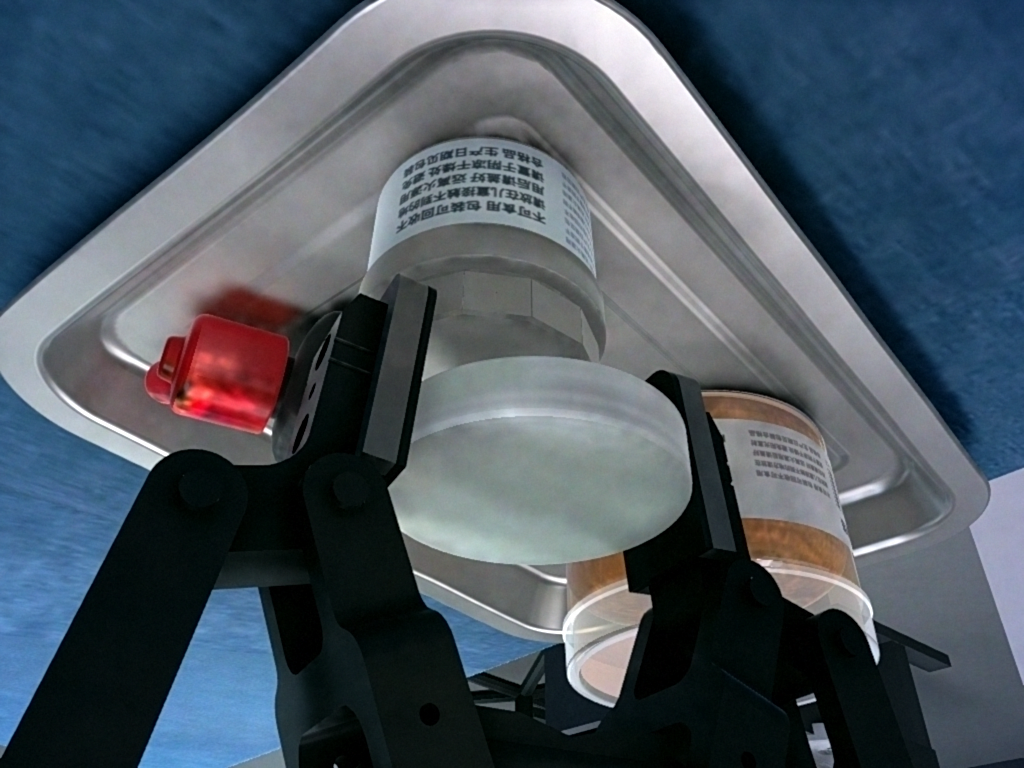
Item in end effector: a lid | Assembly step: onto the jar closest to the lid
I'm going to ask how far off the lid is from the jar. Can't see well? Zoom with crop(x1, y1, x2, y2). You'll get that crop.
crop(260, 130, 850, 720)
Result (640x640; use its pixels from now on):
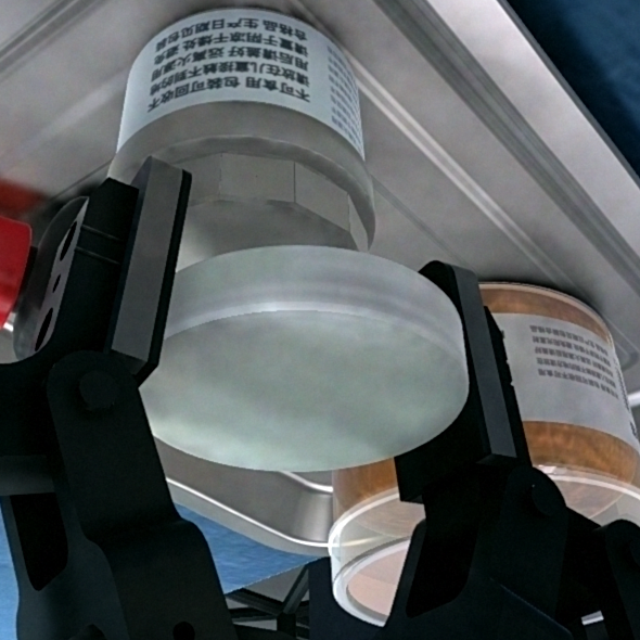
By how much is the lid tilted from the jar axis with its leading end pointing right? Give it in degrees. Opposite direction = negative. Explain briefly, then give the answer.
Leading end at (295, 342)
10 mm back along its center line: (295, 398)
If it were straight, that would be at (295, 398)
The difference has a component of 0.4 px left
At about 6.55 px/mm, that's 0.4 / 6.55 = 0.1 mm
Its tail end leans asin(0.1 / 10) = 1° that way, so its leading end points right
Answer: +1
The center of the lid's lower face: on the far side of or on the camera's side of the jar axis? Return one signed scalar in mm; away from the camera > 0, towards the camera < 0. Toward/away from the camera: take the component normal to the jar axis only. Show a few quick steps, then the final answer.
Leading end at (295, 342), jar at (237, 280)
Gap along the axis ≈ 17.9 mm
Pushed straight on, it lands at (293, 253)
Its miss has a component of 27.5 px towards the camera
Scale that way ≈ 3.46 px/mm
Offset = 27.5 / 3.46 = 7.9 mm
Answer: -7.9
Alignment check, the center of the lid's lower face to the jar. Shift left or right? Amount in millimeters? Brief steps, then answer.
Leading end at (295, 342), jar at (237, 280)
Gap along the axis ≈ 17.9 mm
Pushed straight on, it lands at (293, 253)
Its miss has a component of 56.0 px right
Scale that way ≈ 5.77 px/mm
Offset = 56.0 / 5.77 = 9.7 mm
Answer: Left, 9.7 mm
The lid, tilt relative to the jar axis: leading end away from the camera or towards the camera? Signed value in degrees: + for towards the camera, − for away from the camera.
+1
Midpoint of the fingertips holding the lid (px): (293, 257)
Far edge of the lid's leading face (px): (290, 417)
